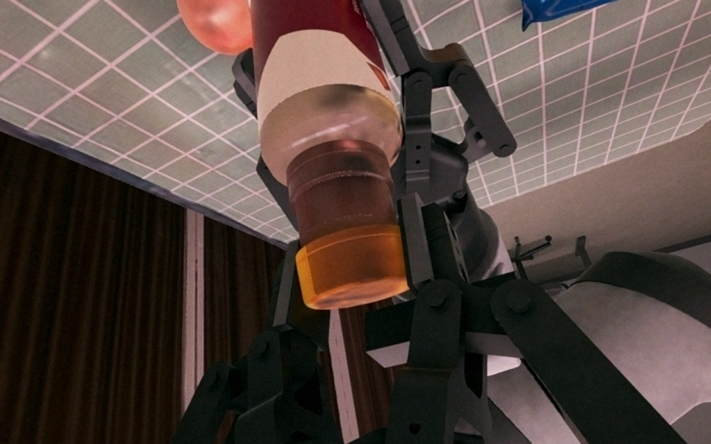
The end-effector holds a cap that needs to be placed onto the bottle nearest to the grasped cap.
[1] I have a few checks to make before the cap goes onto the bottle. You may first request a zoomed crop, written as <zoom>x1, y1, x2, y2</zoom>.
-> <zoom>240, 170, 430, 360</zoom>
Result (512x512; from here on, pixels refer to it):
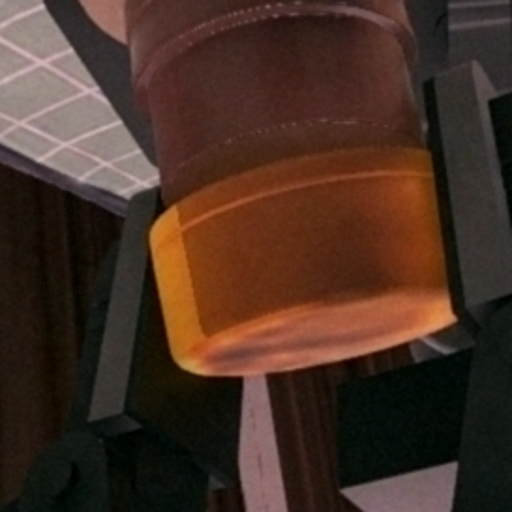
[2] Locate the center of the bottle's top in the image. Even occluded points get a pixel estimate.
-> [296, 183]
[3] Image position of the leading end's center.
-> [305, 210]
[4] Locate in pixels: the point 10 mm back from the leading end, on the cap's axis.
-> [322, 285]
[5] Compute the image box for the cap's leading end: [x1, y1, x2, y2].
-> [149, 145, 457, 261]
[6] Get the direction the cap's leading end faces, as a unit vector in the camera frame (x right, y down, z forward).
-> [-0.21, -0.91, 0.36]
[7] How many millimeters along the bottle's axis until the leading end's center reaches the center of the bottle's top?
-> 4 mm
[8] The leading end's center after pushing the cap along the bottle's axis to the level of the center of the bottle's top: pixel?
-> [300, 183]
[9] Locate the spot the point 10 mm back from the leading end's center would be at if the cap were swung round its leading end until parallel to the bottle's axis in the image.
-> [320, 284]
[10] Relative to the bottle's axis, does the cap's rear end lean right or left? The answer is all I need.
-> Right
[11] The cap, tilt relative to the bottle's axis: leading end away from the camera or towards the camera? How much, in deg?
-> 3.8° towards
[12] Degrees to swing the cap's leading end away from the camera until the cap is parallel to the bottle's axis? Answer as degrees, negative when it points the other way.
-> 3.8
